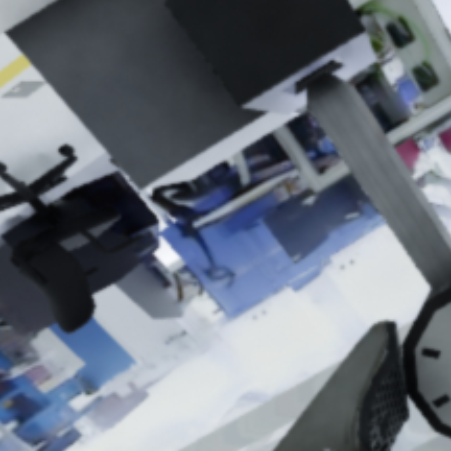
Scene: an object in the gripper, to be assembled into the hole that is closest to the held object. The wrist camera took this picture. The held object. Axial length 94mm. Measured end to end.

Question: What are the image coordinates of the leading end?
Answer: (319, 79)
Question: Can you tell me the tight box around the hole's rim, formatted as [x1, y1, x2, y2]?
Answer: [284, 58, 343, 94]
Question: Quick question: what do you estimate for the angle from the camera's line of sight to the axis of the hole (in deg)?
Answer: 81.1°
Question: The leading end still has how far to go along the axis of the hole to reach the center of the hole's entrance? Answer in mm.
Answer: 1.3 mm
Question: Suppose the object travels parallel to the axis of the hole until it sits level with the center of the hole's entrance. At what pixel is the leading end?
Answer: (315, 73)
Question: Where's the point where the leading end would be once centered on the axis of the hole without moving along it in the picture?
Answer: (319, 82)
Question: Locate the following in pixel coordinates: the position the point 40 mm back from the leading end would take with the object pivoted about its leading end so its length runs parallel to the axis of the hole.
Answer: (425, 239)
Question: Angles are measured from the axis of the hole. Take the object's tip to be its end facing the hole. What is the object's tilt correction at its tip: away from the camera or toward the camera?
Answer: The tip needs 5.6° toward the camera.
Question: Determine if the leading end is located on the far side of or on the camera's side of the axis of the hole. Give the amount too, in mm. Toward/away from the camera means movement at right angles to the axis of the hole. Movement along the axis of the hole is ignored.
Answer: Can't tell exactly from this view: somewhere between 6.0 mm to the camera's side and 5.0 mm to the far side. A closer look or another angle would help.
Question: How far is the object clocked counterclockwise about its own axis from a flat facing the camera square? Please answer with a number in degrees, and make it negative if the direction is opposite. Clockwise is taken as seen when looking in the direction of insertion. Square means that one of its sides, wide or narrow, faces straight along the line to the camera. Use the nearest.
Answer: +13.7
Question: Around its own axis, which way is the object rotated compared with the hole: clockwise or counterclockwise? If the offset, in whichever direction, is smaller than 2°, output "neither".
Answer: Counterclockwise
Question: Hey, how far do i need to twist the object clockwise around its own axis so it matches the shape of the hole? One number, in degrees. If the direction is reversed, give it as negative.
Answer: +9.4
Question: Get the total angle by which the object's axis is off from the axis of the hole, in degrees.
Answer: 5.7°
